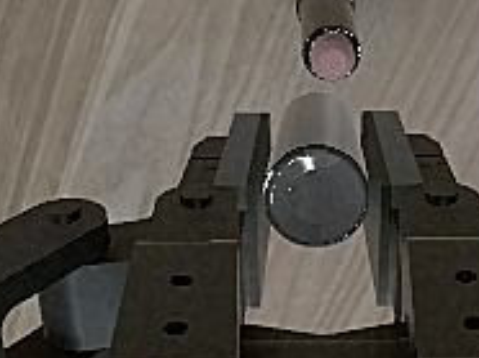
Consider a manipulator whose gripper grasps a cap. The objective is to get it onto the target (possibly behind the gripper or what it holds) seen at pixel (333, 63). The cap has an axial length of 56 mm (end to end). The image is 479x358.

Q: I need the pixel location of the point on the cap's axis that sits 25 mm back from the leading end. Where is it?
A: (317, 155)
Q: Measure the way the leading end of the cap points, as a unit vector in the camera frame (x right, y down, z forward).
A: [0.01, -0.04, 1.00]
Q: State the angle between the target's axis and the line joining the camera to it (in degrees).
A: 22
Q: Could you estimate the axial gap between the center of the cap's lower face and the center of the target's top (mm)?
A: 25.2
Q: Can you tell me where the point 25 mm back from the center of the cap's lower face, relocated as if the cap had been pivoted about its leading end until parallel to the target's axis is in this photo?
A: (321, 185)
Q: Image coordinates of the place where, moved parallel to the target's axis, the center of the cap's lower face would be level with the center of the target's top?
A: (314, 88)
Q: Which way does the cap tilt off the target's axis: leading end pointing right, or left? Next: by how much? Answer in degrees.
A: 1° right
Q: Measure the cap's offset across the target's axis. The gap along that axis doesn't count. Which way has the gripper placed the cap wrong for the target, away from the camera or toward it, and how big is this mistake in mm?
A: Away from the camera, 6.4 mm.
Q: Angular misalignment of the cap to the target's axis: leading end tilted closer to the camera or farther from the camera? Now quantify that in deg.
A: 15° farther
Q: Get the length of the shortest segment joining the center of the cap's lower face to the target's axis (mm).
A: 8.6
